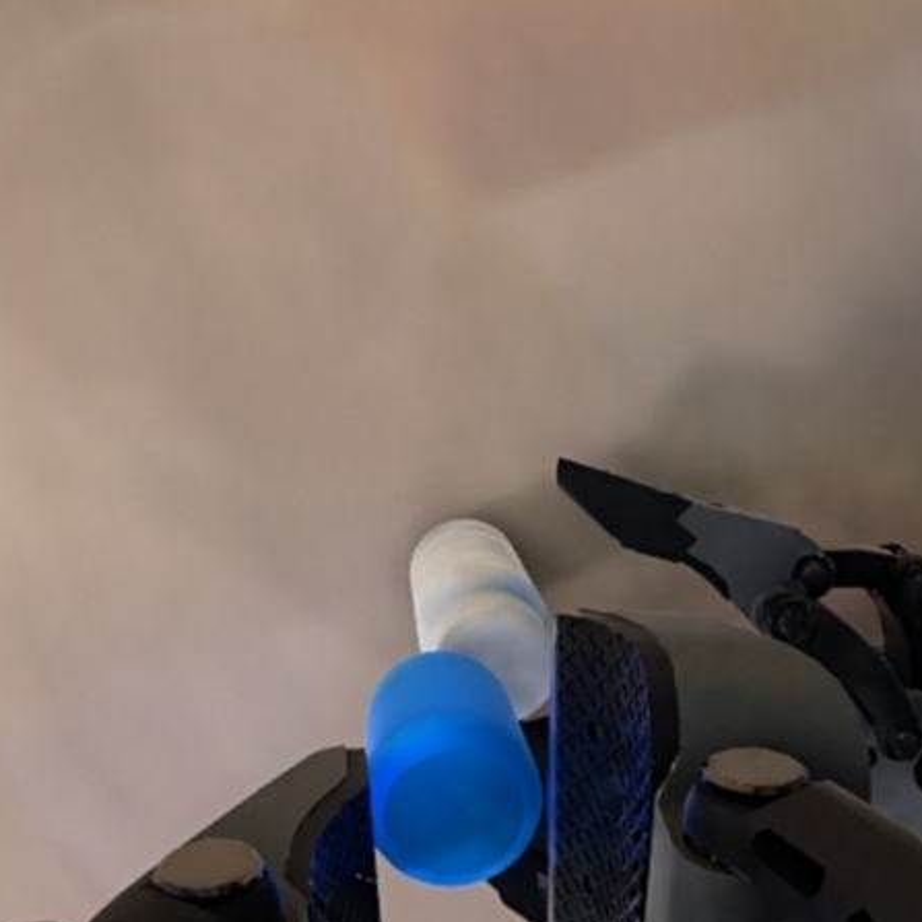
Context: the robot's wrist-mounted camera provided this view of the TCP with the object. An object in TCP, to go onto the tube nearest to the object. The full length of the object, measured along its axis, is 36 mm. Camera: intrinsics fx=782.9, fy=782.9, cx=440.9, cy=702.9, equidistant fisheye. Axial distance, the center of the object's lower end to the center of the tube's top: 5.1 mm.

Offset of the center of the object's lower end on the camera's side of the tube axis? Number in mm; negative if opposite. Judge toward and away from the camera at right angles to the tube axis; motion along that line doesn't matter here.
-3.5

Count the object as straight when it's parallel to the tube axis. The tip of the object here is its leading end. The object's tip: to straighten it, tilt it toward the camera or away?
Toward, by 8.4°.

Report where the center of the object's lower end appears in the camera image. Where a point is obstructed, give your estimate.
(439, 720)

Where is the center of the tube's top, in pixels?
(498, 673)

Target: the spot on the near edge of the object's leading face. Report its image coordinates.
(421, 652)

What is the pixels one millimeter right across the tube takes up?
5.7

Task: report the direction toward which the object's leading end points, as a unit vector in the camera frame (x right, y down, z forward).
[-0.05, -0.32, 0.95]

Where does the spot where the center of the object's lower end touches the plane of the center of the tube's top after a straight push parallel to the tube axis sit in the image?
(437, 706)

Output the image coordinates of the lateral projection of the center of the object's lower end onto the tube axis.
(502, 685)

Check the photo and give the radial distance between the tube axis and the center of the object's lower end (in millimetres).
12.3 mm
